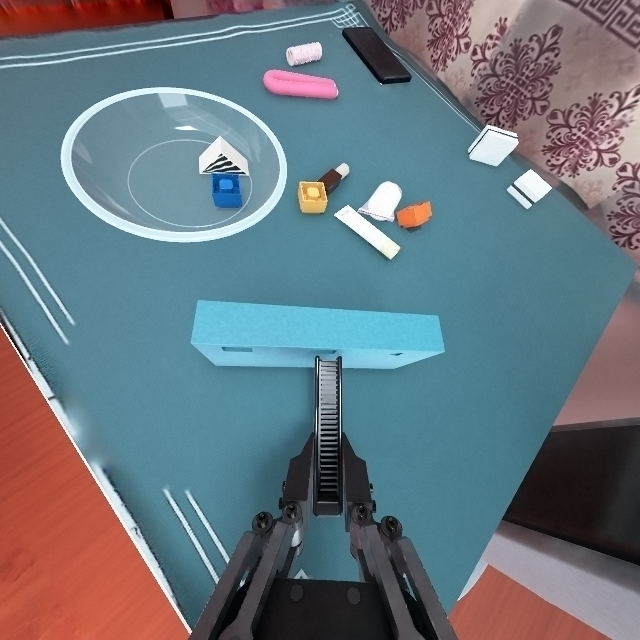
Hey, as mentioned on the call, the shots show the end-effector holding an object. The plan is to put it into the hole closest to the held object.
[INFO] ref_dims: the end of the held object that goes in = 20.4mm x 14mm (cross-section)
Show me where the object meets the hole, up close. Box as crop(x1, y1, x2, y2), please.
crop(260, 340, 390, 470)
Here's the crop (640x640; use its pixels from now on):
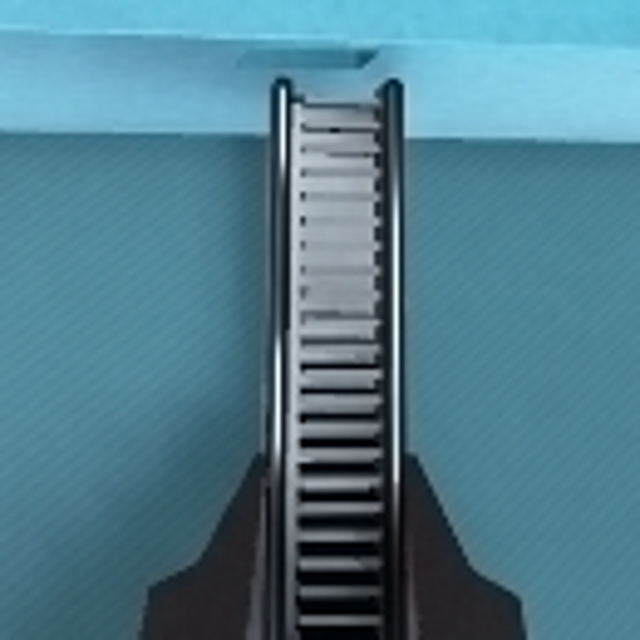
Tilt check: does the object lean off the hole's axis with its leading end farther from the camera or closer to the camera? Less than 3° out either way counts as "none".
Closer
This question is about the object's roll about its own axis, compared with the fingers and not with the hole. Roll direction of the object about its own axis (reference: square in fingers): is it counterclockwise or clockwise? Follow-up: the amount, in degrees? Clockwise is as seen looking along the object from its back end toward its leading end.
6° clockwise
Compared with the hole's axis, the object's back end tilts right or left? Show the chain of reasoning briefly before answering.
Leading end at (335, 81)
50 mm back along its center line: (333, 417)
If it were straight, that would be at (344, 421)
The difference has a component of 11.0 px left
At about 6.78 px/mm, that's 11.0 / 6.78 = 1.6 mm
Its back end leans asin(1.6 / 50) = 2° that way, so its leading end points right
Answer: Left
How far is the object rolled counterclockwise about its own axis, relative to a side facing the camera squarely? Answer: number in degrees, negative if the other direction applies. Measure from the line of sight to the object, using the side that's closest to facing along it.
-5
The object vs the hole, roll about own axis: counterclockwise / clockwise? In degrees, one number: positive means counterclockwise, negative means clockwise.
8
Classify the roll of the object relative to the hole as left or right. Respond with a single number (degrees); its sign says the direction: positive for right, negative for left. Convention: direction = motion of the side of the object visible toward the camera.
-8
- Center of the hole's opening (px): (305, 59)
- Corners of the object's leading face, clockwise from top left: (273, 75), (405, 77), (392, 86), (269, 84)
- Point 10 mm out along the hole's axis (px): (306, 122)
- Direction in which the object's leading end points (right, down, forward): [0.01, -0.97, 0.25]
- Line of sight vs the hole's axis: 77°
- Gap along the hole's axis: 3.5 mm
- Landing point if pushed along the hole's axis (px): (334, 59)
